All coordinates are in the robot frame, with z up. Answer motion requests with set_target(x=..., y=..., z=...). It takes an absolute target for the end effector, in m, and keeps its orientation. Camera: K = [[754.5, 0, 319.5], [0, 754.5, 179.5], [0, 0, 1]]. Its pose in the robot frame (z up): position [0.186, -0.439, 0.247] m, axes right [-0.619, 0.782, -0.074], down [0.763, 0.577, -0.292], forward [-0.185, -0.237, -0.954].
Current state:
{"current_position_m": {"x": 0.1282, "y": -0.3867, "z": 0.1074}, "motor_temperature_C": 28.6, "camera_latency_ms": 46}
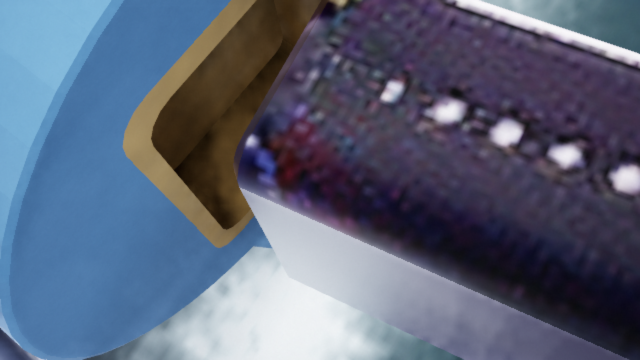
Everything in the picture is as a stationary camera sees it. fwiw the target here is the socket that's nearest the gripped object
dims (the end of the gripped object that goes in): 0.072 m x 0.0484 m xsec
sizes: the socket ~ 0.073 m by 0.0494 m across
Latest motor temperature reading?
28.6 C
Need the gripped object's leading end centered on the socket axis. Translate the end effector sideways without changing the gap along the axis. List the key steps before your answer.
Now at {"x": 0.1282, "y": -0.3867, "z": 0.1074}
Move by {"x": 0.0011, "y": 0.0000, "z": 0.0100}
x: 0.1282 + 0.0011 = 0.1293
y: -0.3867 + 0.0000 = -0.3867
z: 0.1074 + 0.0100 = 0.1174
So: set_target(x=0.1293, y=-0.3867, z=0.1174)
